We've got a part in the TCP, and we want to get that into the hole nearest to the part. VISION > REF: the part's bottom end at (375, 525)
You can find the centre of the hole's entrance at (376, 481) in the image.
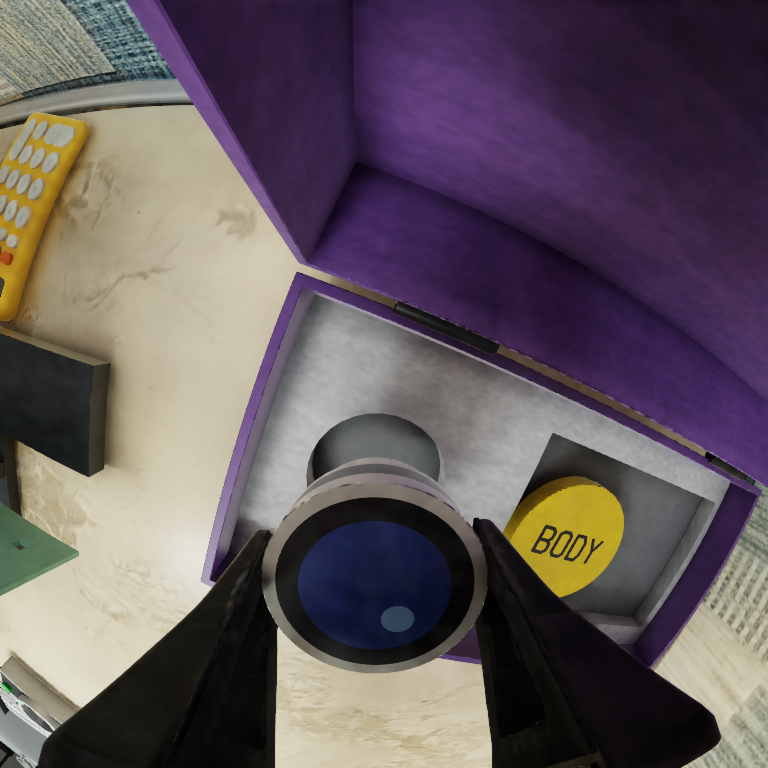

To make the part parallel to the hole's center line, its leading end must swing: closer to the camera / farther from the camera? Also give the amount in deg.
closer, 9°
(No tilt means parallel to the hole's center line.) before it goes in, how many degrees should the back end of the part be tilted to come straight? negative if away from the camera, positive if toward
-9°
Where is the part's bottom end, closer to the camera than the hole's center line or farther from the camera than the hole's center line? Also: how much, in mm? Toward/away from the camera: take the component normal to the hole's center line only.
farther, 5.2 mm
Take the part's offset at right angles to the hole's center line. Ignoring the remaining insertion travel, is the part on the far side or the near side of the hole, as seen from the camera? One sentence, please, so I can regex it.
It is on the far side.
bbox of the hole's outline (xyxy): [306, 413, 445, 541]
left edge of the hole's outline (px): (305, 481)
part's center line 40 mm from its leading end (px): (374, 579)
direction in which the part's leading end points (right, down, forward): [-0.01, 0.02, 1.00]
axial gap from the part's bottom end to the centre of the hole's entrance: 28.2 mm
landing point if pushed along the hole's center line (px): (375, 493)
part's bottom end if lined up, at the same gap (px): (376, 512)
